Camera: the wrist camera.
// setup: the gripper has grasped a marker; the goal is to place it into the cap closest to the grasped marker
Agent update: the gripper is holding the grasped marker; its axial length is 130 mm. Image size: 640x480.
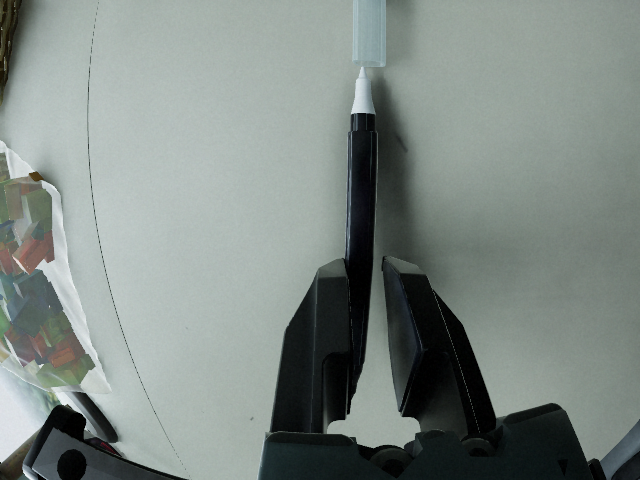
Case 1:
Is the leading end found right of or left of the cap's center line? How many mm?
2.0 mm left

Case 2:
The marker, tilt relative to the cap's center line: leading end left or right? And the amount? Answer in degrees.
2° left

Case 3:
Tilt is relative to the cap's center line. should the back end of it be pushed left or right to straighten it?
left

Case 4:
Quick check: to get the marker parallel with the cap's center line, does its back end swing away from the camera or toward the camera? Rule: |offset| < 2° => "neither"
Away

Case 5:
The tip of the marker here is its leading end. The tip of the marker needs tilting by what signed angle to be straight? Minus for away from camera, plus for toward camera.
+8°
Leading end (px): (363, 66)
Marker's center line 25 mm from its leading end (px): (363, 137)
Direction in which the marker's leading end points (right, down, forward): [0.01, -0.97, -0.23]

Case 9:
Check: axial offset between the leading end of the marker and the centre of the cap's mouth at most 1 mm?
Yes
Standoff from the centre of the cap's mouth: 0.5 mm
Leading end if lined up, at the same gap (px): (369, 65)
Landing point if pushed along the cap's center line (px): (363, 64)
